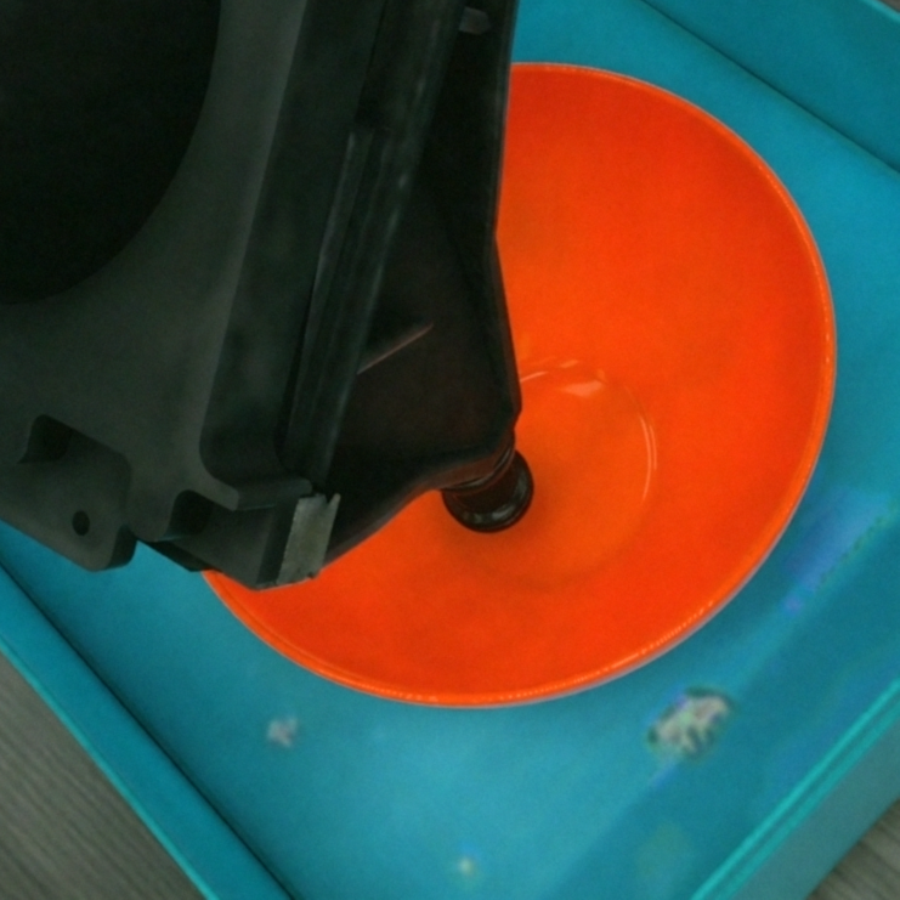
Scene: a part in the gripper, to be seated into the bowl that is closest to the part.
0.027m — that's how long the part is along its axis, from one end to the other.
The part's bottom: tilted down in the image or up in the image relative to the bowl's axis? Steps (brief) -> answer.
Bottom at (464, 447)
10 mm back along its center line: (449, 419)
If it were straight, that would be at (448, 424)
The difference has a component of 4.3 px up in the image
At about 5.98 px/mm, that's 4.3 / 5.98 = 0.7 mm
Its upper end leans asin(0.7 / 10) = 4° that way, so its bottom points down in the image
Answer: Down
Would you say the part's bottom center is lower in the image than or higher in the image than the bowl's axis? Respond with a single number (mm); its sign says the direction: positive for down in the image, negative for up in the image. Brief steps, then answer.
Bottom at (464, 447), bowl at (477, 359)
Gap along the axis ≈ 1.0 mm
Pushed straight in, it lands at (465, 449)
Its miss has a component of 88.4 px down in the image
Scale that way ≈ 5.69 px/mm
Offset = 88.4 / 5.69 = 15.5 mm
Answer: 15.5
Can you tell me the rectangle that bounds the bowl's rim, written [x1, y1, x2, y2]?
[163, 70, 822, 690]
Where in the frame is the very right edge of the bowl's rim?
(824, 320)
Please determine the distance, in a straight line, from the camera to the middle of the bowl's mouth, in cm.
27.5 cm
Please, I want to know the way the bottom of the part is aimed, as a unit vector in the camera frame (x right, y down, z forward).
[0.24, 0.43, 0.87]
